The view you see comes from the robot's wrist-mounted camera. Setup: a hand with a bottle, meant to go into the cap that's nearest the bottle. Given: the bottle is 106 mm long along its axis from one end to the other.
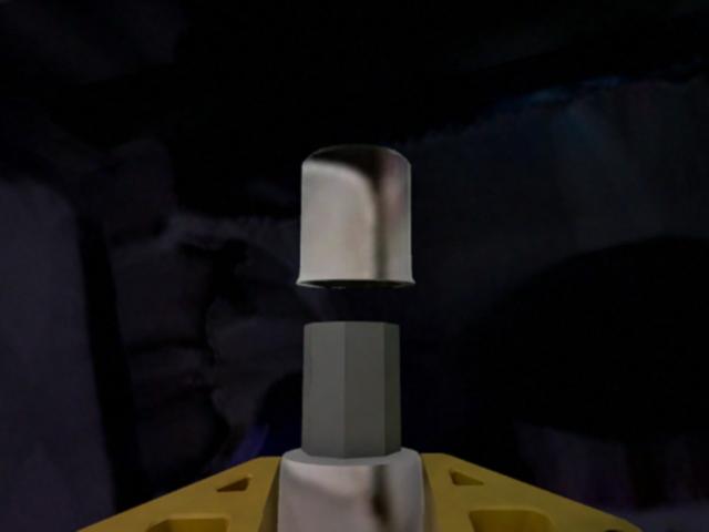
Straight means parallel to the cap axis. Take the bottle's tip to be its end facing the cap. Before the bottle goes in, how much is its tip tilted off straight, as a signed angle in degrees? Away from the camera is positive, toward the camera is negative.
+5°
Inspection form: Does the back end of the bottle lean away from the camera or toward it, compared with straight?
The back end leans 5° toward the camera.
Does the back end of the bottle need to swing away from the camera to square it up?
Yes
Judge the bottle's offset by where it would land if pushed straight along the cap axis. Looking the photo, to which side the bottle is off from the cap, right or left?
Left
